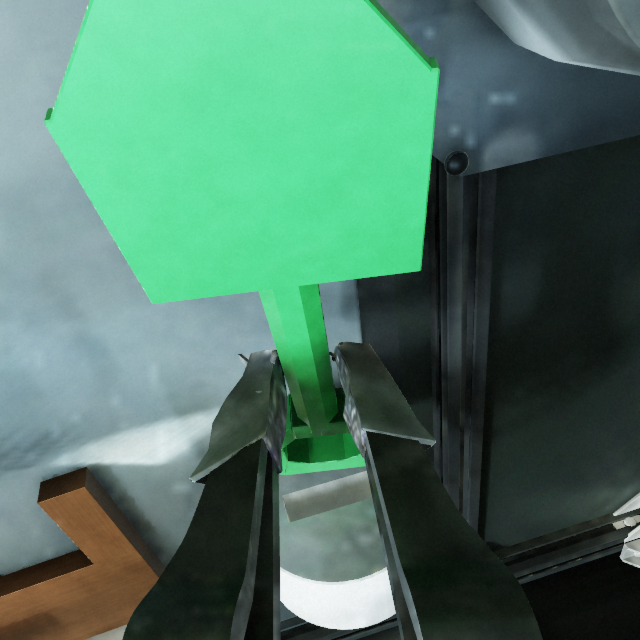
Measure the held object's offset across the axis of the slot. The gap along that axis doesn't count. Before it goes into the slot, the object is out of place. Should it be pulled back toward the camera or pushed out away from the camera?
Pushed out

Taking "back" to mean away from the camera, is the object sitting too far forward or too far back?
too far forward

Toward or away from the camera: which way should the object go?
Away from the camera

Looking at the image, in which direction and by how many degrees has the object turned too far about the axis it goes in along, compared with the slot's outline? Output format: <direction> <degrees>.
clockwise 11.2

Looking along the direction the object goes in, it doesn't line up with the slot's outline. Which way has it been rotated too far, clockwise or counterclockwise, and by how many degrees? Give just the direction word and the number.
clockwise 11.2

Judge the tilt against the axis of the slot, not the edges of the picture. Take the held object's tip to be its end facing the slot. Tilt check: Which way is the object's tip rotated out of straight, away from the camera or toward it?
The tip is rotated 18.7° away from the camera.

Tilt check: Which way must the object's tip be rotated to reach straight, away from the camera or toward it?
The tip must be rotated 18.7° toward the camera.
